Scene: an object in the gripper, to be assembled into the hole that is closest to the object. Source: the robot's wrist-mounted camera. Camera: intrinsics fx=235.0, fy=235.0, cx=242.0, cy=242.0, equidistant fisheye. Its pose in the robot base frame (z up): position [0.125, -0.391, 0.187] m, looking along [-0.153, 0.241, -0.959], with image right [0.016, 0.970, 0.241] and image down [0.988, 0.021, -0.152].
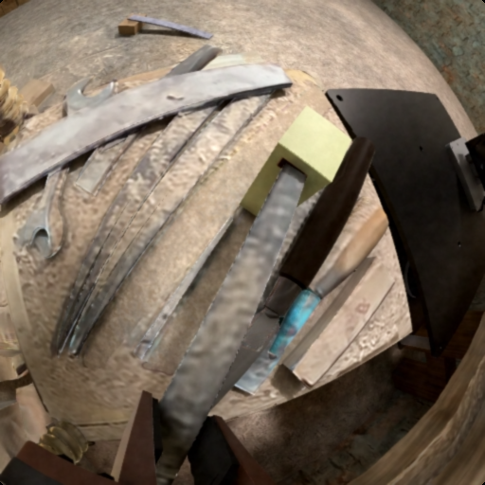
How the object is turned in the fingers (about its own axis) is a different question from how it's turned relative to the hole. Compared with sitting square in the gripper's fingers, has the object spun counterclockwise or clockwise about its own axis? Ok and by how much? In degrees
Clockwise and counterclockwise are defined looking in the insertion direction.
Counterclockwise, 10°
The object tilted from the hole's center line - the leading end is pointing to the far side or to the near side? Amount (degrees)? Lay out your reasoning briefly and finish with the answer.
Leading end at (293, 172)
50 mm back along its center line: (258, 254)
If it were straight, that would be at (245, 249)
The difference has a component of 1.4 px to the near side
At about 0.56 px/mm, that's 1.4 / 0.56 = 2.5 mm
Its tail end leans asin(2.5 / 50) = 3° that way, so its leading end points to the far side
So: Far side, 3°
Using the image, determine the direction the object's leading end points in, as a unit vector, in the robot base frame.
[-0.89, 0.45, -0.07]
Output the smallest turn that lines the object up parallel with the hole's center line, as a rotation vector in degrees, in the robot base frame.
[2, 3, -7]
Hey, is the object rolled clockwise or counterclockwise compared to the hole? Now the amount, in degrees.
Counterclockwise, 4°
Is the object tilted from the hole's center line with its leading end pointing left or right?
Left
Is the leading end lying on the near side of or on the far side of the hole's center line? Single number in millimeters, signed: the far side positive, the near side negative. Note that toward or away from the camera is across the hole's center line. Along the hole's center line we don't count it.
-0.3
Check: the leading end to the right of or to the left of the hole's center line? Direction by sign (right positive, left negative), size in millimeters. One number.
1.6
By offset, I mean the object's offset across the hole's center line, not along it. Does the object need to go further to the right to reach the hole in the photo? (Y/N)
N
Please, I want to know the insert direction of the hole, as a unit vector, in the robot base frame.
[-0.83, 0.56, 0.00]
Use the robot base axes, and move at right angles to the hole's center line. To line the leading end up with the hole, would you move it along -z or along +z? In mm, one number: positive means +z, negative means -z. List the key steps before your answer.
Move right ≈ -1.6 mm, along [0.55, 0.82, 0.14]
Move to the far side ≈ 0.3 mm, along [0.08, 0.11, -0.99]
z: -1.6 × 0.14 + 0.3 × -0.99 = -0.5 mm
So: -0.5
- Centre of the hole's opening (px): (291, 170)
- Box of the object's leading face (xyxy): [280, 162, 307, 181]
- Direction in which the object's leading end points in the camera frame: [0.41, -0.86, 0.31]
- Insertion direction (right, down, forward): [0.53, -0.81, 0.26]
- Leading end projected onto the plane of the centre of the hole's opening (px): (294, 171)
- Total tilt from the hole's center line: 8°
